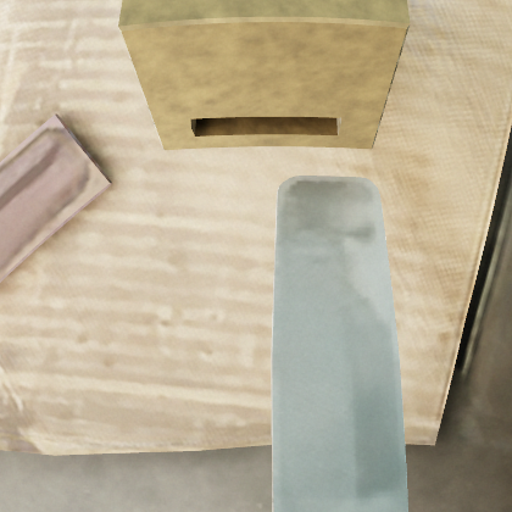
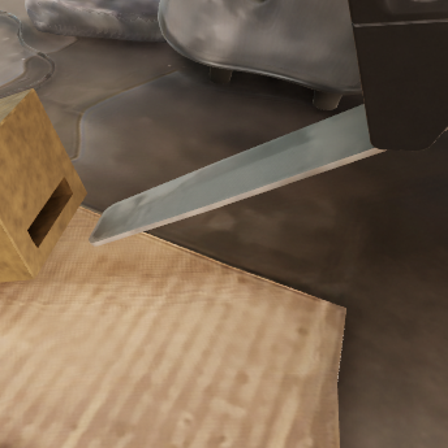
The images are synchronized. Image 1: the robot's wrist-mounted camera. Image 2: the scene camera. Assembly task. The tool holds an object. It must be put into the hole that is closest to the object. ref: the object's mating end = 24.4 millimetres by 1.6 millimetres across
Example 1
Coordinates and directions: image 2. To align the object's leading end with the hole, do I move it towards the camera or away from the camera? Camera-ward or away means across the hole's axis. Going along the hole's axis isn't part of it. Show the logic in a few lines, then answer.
Image 2: leading end at [96, 227], hole at [51, 210]
Image 1: leading end at [329, 177], hole at [265, 125]
Let g be the gap along the axis, d the offset away from image 2's camera, and s the offset downward in image 2
s ≈ 7.7 mm
In image 2 it looks 14.2 mm out along the axis: 0.82 g + 0.57 d - 0.01 s = 14.2
In image 1 it looks 14.3 mm across the axis (right is positive): 0.86 d - 0.51 s = 14.3
Solving: g = 2.7 mm, d = 21.2 mm
Answer: Towards
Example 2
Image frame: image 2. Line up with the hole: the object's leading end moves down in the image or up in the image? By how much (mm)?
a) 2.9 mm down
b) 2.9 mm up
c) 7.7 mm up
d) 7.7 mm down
c
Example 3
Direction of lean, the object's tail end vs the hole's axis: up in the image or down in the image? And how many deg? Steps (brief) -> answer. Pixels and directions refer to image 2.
Leading end at [96, 227]
50 mm back along its center line: [229, 178]
If it were straight, that would be at [243, 205]
The difference has a component of 29.4 px up in the image
At about 3.45 px/mm, that's 29.4 / 3.45 = 8.5 mm
Its tail end leans asin(8.5 / 50) = 10° that way, so its leading end points down in the image
Answer: Up, 10°
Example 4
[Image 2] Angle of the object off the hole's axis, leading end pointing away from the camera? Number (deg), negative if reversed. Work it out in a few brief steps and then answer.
If it were straight, the object would be seen about 60° from end-on
It's seen about 54° from end-on
Its tail end leans 60 - 54 = 6° towards the camera, so its leading end points away from the camera
Answer: 6
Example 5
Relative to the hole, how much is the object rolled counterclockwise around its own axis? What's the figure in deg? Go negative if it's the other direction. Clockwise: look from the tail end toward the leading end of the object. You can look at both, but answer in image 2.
-1
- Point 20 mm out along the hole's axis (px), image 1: [264, 212]
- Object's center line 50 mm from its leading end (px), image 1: [339, 380]
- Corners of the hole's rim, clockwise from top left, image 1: [189, 119], [342, 118], [339, 135], [193, 136]
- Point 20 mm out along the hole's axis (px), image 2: [106, 201]
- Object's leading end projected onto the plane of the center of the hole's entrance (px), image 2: [89, 228]
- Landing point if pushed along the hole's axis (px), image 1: [328, 166]
